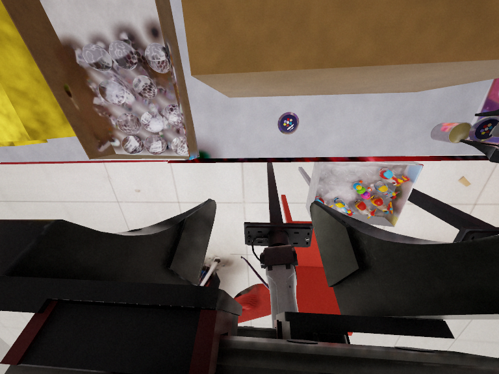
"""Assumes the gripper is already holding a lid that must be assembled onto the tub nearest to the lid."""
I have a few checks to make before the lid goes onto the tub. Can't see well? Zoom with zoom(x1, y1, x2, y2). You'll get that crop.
zoom(399, 70, 499, 170)
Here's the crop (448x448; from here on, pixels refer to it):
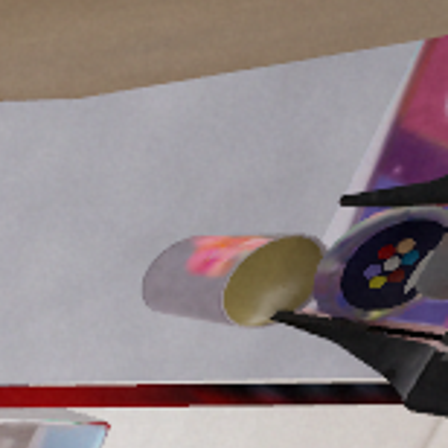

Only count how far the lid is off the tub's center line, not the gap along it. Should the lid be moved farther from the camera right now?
No

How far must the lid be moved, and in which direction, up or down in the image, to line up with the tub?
10.2 mm down

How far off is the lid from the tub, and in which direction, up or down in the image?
10.2 mm up

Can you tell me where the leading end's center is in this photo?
[380, 265]

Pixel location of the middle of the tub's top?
[275, 282]

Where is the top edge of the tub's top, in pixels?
[292, 251]

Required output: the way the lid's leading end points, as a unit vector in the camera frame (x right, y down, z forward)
[0.12, -0.39, 0.91]

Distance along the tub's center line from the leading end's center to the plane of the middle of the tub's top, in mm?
28.1 mm

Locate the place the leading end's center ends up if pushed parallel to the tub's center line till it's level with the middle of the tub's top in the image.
[307, 261]

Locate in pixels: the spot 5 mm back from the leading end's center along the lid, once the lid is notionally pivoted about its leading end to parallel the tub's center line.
[395, 265]
